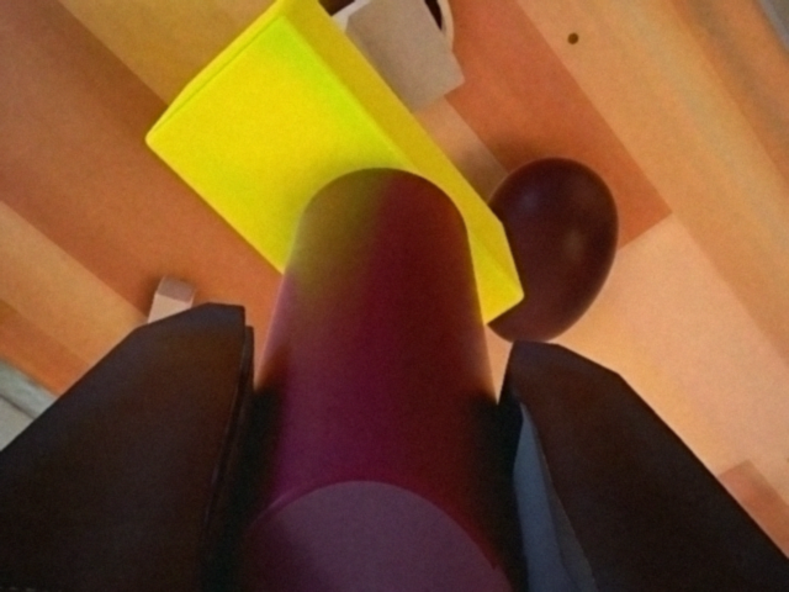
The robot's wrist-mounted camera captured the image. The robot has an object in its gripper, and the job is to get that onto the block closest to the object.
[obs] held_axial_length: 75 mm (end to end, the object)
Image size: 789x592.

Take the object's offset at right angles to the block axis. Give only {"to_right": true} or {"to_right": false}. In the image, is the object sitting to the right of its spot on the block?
{"to_right": true}

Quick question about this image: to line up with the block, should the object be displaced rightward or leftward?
It should be displaced leftward.

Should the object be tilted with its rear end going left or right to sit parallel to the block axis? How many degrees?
1 deg right

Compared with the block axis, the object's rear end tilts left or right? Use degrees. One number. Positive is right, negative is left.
-1

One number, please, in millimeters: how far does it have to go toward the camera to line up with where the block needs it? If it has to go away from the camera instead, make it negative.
+1.7 mm

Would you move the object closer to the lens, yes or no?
Yes
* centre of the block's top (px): [346, 225]
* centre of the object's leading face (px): [381, 247]
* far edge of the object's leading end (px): [377, 319]
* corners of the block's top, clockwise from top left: [138, 141], [280, 9], [529, 299], [395, 387]
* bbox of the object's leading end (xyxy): [295, 165, 468, 319]
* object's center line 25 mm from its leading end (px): [377, 338]
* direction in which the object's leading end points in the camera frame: [0.01, -0.52, 0.85]
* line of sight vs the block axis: 26 deg
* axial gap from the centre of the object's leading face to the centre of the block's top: 3.4 mm
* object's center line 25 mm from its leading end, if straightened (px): [381, 338]
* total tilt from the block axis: 1 deg
